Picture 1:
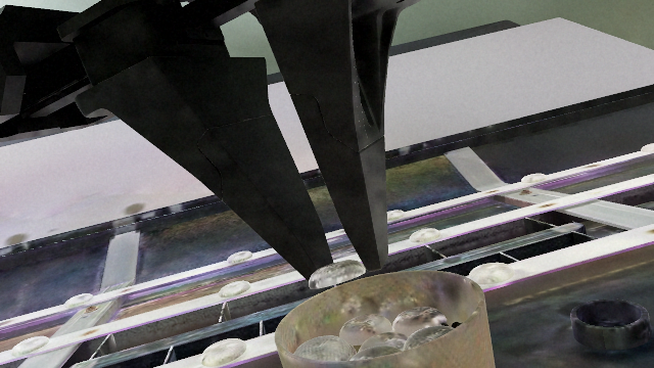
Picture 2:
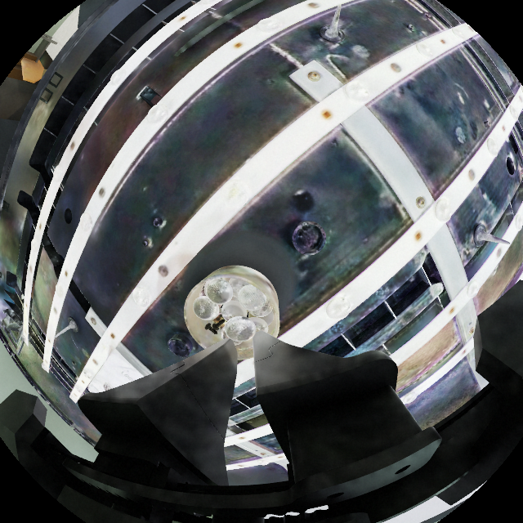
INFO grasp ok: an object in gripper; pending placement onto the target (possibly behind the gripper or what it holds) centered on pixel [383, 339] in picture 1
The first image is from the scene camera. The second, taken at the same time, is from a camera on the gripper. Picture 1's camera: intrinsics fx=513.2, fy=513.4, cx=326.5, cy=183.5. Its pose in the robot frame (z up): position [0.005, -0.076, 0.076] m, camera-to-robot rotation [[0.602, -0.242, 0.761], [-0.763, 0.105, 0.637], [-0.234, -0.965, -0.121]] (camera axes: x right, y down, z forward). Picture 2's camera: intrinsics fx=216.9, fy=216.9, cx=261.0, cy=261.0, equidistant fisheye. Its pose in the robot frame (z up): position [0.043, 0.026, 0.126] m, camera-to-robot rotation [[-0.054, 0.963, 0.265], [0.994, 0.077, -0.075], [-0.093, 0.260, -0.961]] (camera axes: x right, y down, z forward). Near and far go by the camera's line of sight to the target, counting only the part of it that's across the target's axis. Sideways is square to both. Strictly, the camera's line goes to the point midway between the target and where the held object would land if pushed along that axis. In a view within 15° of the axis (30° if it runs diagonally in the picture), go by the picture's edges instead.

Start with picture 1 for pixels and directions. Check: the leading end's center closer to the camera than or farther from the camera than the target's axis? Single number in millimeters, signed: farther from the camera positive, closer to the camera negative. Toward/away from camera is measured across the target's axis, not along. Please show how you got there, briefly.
Picture 1: leading end at (338, 280), target at (383, 339)
Picture 2: leading end at (240, 328), target at (232, 315)
Let g be the gap along the axis, d the offset away from picture 1's camera, and s the offset to the right in picture 1
s ≈ -7.9 mm
In picture 1 it looks 17.1 mm out along the axis: 0.91 g + 0.42 d + 0.01 s = 17.1
In picture 2 it looks 6.0 mm across the axis (right is positive): 0.86 d - 0.5 s = 6.0
Solving: g = 17.8 mm, d = 2.4 mm
Answer: 2.4

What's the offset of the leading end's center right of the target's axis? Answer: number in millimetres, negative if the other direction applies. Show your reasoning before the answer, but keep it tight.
Leading end at (338, 280), target at (383, 339)
Gap along the axis ≈ 17.9 mm
Pushed straight on, it lands at (353, 342)
Its miss has a component of 30.0 px left
Scale that way ≈ 3.77 px/mm
Offset = 30.0 / 3.77 = 8.0 mm
Answer: -8.0

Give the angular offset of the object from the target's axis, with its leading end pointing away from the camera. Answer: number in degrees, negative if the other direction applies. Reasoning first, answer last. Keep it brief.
If it were straight, the object would be seen about 72° from end-on
It's seen about 84° from end-on
Its back end leans 84 - 72 = 12° farther from the camera, so its leading end points closer to the camera
Answer: -12
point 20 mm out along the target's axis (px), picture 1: (366, 267)
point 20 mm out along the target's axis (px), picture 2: (224, 333)
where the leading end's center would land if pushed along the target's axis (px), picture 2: (245, 311)

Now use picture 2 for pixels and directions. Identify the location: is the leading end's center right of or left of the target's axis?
right
